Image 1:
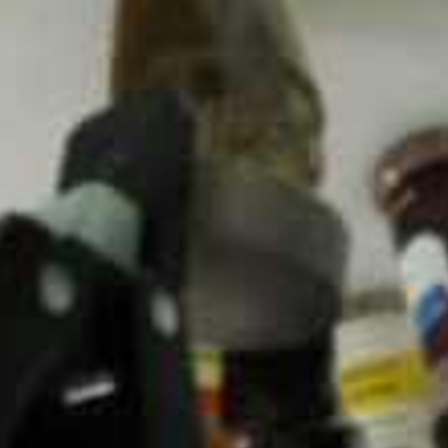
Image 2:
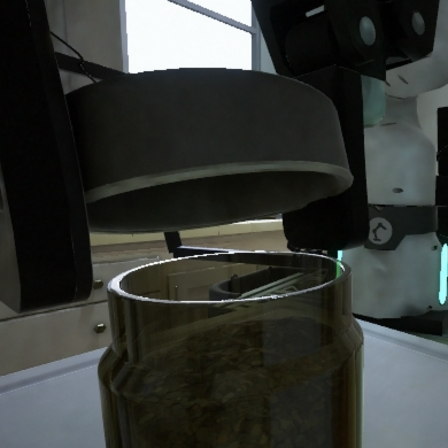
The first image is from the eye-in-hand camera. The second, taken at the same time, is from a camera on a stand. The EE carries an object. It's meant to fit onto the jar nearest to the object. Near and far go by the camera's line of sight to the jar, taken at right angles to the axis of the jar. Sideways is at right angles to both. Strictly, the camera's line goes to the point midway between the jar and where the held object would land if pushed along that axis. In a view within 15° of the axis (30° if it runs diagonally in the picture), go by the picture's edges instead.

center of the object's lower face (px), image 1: [224, 232]
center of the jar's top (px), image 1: [220, 178]
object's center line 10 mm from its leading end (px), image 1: [213, 282]
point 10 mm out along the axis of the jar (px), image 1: [224, 219]
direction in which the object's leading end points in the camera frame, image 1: [0.23, -0.74, 0.63]
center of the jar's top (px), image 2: [241, 270]
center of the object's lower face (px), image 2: [224, 207]
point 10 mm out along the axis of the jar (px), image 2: [238, 214]
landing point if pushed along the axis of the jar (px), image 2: [228, 271]
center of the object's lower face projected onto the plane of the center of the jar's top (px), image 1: [220, 186]
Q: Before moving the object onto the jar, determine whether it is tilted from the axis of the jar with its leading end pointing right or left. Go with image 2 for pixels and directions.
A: right
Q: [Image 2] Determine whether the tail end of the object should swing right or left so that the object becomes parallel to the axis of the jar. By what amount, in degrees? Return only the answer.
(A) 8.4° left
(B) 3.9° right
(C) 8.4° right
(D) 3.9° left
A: C
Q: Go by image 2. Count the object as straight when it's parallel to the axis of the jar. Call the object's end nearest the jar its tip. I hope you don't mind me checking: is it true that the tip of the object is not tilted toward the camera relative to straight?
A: No
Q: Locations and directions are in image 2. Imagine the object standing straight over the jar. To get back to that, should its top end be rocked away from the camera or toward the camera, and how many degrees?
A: Toward the camera, 14.0 degrees.
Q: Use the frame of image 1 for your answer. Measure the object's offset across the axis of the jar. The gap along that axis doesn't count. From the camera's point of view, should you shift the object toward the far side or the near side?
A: The near side
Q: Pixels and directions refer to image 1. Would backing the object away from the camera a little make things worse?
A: Yes
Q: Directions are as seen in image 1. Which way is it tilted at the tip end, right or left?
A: right
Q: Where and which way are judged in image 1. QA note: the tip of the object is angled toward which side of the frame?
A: Right
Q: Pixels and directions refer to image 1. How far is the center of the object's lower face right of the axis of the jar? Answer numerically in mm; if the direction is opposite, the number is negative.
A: -0.2
